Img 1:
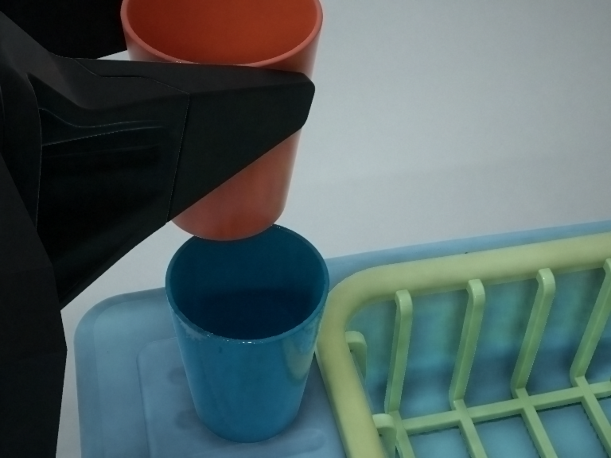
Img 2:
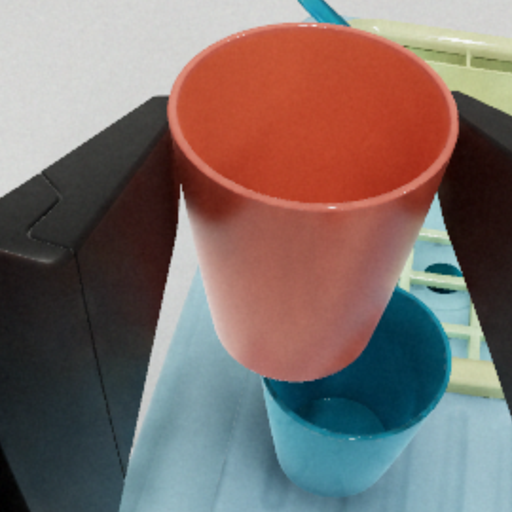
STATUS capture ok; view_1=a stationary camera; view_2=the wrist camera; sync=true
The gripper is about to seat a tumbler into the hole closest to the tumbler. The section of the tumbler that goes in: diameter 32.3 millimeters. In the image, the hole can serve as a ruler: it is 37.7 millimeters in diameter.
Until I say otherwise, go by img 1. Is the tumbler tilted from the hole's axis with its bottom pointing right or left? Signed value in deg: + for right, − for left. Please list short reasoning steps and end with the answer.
Bottom at [224, 196]
50 mm back along its center line: [222, 21]
If it were straight, that would be at [218, 19]
The difference has a component of 4.0 px right
At about 4.89 px/mm, that's 4.0 / 4.89 = 0.8 mm
Its top leans asin(0.8 / 50) = 1° that way, so its bottom points left
So: -1

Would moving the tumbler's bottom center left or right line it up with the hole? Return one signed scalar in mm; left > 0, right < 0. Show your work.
Bottom at [224, 196], hole at [247, 277]
Gap along the axis ≈ 15.9 mm
Pushed straight in, it lands at [225, 241]
Its miss has a component of 21.5 px left
Scale that way ≈ 3.96 px/mm
Offset = 21.5 / 3.96 = 5.4 mm
So: -5.4

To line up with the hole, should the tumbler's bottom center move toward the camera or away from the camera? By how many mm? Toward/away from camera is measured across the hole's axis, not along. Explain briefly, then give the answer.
Img 1: bottom at [224, 196], hole at [247, 277]
Img 2: bottom at [293, 313], hole at [356, 352]
Let g be the gap along the axis, d the offset away from img 1's camera, and s the offset to the right in img 1
s ≈ -5.4 mm
In img 1 it looks 19.9 mm out along the axis: 0.66 g + 0.75 d + 0.01 s = 19.9
In img 2 it looks -13.3 mm across the axis (right is positive): -0.99 d + 0.14 s = -13.3
Solving: g = 15.8 mm, d = 12.7 mm
So: Toward, 12.7 mm
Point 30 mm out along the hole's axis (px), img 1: [247, 189]
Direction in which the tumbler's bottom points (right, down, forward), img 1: [-0.06, 0.69, 0.72]
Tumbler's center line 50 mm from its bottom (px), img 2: [313, 117]
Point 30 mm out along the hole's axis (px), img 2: [374, 269]
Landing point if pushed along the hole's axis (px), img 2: [290, 354]
